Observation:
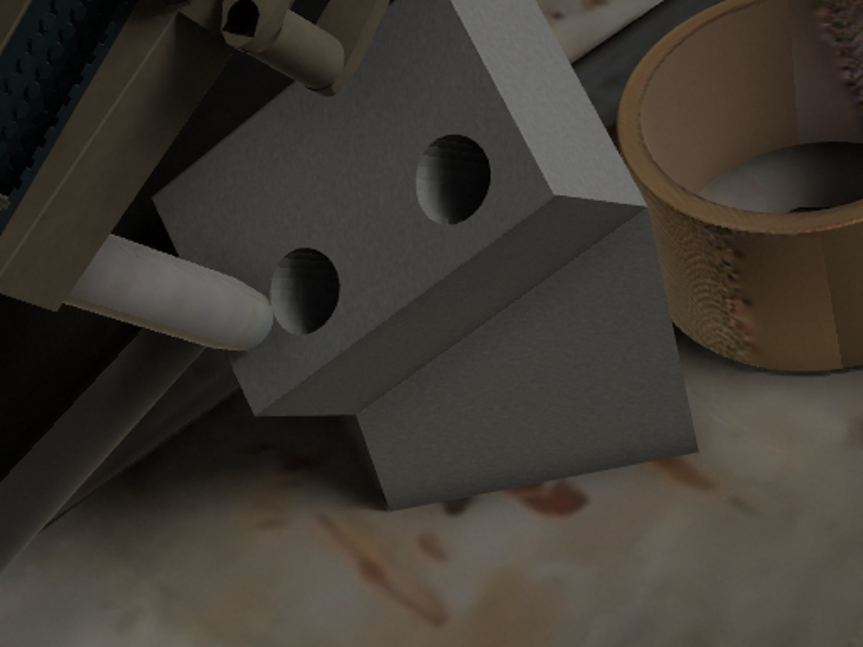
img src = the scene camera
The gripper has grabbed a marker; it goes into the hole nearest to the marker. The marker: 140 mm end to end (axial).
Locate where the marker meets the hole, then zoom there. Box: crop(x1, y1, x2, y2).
crop(70, 130, 410, 470)
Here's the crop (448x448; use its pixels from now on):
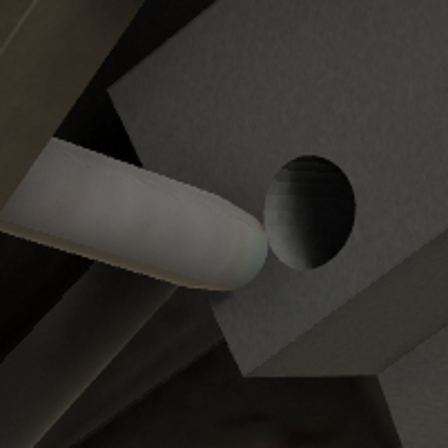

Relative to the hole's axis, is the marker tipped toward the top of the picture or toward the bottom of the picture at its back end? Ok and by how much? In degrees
up, 8°

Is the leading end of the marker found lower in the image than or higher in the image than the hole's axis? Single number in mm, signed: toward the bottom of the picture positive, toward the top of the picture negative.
6.8

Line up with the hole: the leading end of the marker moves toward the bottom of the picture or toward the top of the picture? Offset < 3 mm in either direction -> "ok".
up

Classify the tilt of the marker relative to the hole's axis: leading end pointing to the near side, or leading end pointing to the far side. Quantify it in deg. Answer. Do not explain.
far side, 6°

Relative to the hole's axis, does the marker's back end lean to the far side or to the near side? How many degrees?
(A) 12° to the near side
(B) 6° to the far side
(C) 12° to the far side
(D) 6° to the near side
D

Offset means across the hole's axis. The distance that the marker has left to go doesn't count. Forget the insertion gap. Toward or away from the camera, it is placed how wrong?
Too far away from the camera

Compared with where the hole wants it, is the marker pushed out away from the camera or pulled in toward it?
Pushed out

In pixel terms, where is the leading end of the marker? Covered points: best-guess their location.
(236, 253)

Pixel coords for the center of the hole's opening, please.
(309, 213)

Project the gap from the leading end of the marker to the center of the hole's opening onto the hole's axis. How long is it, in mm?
3.8 mm

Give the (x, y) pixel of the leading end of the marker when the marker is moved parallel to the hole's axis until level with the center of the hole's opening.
(251, 253)

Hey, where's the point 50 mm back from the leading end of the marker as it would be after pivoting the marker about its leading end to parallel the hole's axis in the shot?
(31, 245)
